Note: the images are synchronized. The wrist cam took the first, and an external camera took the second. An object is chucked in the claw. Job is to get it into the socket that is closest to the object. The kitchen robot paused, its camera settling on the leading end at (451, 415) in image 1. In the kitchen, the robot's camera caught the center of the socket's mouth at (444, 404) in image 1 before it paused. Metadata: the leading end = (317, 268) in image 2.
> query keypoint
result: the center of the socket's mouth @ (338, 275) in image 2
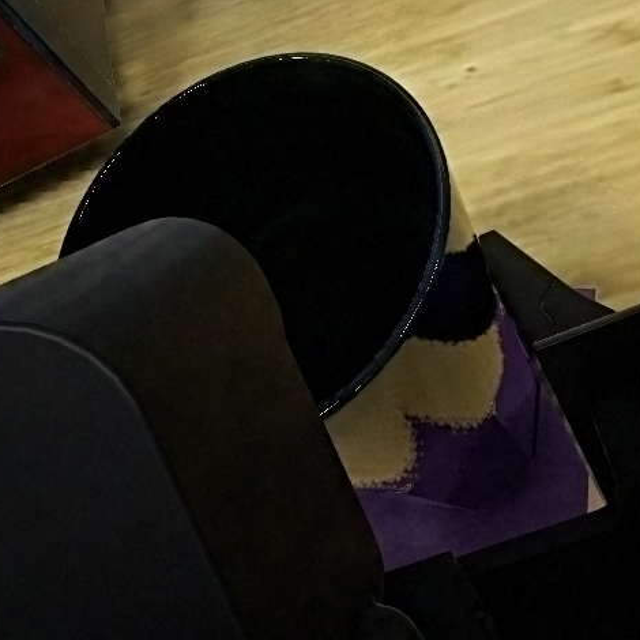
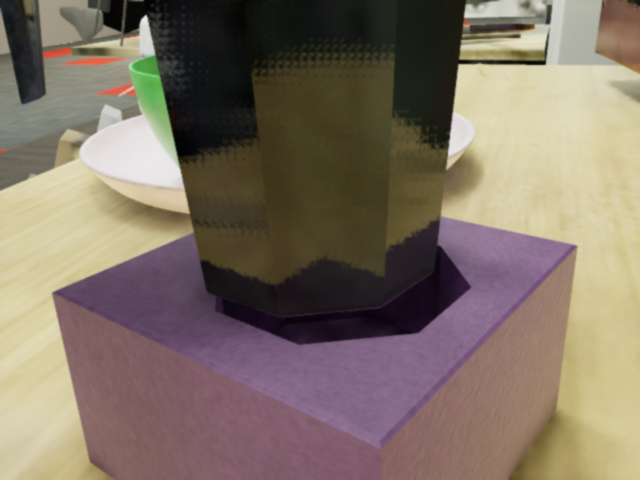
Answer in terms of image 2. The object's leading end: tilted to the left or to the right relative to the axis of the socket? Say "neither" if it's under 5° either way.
neither
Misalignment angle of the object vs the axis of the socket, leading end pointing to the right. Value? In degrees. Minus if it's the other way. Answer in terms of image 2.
1
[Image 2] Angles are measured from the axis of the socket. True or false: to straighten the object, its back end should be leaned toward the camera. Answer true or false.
true
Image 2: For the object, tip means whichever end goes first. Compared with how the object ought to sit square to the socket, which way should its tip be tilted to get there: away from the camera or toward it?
Away from the camera
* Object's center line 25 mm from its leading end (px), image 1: (425, 393)
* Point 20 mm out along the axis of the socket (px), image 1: (427, 383)
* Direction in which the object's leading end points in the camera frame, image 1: [0.36, 0.53, 0.77]
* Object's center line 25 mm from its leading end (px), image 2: (311, 163)
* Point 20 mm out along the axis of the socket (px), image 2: (335, 194)
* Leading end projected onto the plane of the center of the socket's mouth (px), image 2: (317, 276)
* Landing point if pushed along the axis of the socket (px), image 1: (453, 417)
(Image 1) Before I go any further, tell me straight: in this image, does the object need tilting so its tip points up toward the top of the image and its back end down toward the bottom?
No
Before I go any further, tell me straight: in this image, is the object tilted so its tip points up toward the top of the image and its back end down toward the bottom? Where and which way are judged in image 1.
Yes
